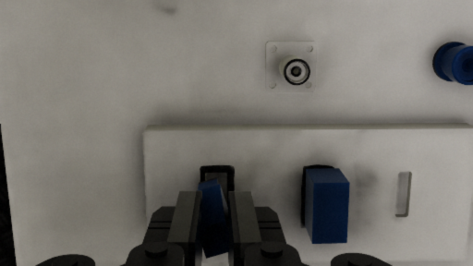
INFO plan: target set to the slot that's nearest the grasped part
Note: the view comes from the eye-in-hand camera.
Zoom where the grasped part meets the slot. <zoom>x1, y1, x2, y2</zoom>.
<zoom>150, 130, 280, 260</zoom>
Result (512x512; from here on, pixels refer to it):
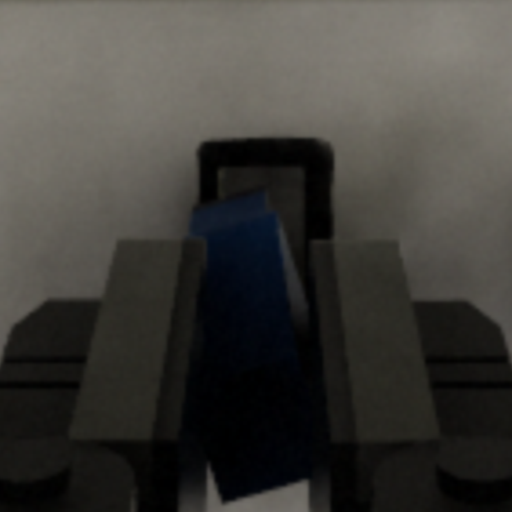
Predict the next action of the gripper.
Roll the grasped part 17° clockwise, as seen from its back end. Then guide it straight in.
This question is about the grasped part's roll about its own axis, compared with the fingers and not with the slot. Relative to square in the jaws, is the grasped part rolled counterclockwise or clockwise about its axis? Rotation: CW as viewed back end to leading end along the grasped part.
counterclockwise
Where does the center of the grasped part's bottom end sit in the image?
[260, 290]
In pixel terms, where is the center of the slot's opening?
[262, 269]
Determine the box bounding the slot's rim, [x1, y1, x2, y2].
[218, 165, 305, 371]
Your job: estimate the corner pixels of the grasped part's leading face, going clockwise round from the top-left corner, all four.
[191, 206], [264, 184], [326, 372], [255, 393]
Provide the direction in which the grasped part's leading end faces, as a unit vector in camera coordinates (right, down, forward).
[-0.04, -0.27, 0.96]
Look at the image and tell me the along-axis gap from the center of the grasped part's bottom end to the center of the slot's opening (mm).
6
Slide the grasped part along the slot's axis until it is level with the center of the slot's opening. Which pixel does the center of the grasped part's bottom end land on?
[260, 264]
